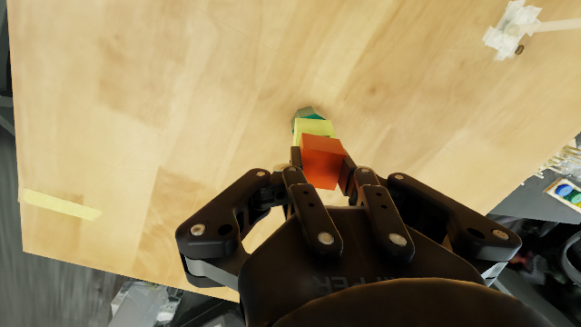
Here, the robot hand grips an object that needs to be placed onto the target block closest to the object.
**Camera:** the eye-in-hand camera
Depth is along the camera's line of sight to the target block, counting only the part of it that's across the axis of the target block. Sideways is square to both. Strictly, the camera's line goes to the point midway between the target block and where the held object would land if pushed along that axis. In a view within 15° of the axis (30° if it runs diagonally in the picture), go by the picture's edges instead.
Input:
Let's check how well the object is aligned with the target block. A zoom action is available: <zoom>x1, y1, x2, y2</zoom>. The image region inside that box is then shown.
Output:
<zoom>250, 100, 350, 200</zoom>
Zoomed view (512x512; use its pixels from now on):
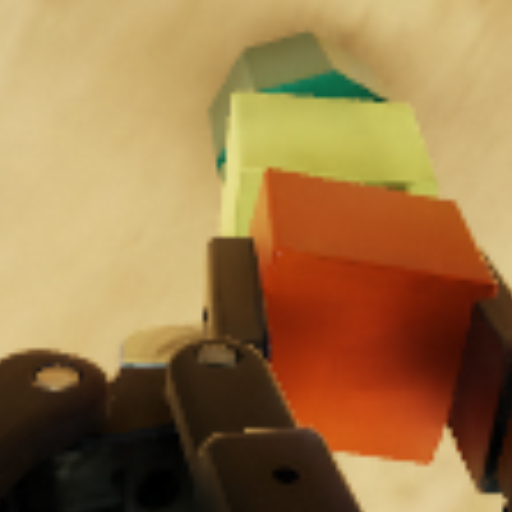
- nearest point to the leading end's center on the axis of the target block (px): (335, 268)
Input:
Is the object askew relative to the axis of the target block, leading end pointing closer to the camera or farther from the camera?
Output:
closer
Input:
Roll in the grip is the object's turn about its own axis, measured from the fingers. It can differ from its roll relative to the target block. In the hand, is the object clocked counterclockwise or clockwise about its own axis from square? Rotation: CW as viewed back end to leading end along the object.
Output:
clockwise
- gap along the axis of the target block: 6.1 mm
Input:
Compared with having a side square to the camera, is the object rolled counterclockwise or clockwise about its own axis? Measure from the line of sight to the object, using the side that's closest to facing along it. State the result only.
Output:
clockwise
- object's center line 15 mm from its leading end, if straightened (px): (352, 308)
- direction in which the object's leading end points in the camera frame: [-0.03, -0.54, 0.84]
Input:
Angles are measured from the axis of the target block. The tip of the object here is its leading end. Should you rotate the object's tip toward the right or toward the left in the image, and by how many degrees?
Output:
Toward the left, 2.7°
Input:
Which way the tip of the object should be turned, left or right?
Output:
It should be turned to the left.
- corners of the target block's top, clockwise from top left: (238, 168), (442, 182), (413, 333), (223, 322)
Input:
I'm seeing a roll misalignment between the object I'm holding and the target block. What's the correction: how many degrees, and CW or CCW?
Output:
6.6° CCW
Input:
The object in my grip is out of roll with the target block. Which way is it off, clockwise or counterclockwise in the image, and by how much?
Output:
Clockwise, by 6.6°.
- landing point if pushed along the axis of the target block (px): (331, 254)
